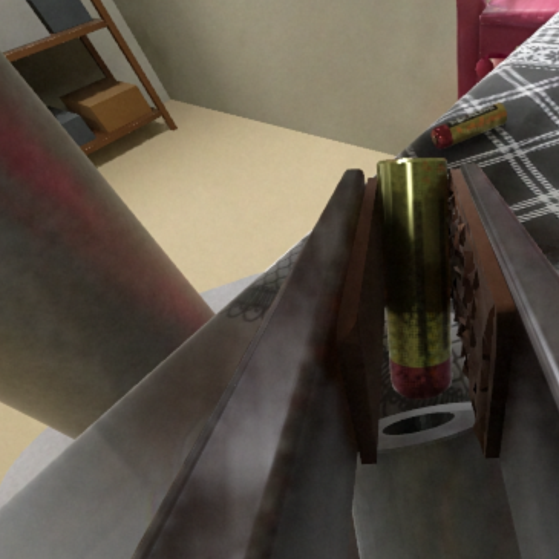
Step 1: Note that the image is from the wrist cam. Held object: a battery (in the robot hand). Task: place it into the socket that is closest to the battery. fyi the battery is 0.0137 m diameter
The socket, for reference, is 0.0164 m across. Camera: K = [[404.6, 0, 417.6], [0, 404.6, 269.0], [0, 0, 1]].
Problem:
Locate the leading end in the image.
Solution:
(422, 390)
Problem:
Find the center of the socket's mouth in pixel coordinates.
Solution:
(418, 422)
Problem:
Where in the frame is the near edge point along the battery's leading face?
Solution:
(423, 405)
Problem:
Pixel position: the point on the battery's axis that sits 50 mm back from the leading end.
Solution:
(411, 159)
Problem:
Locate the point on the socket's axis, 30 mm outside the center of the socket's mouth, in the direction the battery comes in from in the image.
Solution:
(392, 291)
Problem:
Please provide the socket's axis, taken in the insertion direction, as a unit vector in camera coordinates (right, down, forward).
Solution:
[0.20, 0.97, -0.15]
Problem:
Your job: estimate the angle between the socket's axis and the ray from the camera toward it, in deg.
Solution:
78 degrees
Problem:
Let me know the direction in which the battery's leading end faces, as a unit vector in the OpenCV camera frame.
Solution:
[0.04, 0.97, 0.25]
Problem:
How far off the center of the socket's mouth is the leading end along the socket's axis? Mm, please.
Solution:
6.7 mm
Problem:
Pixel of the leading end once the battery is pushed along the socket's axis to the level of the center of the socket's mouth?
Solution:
(428, 420)
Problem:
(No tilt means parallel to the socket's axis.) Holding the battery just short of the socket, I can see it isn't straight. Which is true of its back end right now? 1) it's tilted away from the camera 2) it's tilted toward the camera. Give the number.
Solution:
2
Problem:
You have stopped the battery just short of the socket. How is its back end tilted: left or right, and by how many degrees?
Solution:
Right, 8°
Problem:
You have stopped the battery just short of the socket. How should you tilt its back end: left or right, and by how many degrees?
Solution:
Left, 8°
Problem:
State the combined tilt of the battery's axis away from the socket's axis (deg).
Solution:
25 degrees
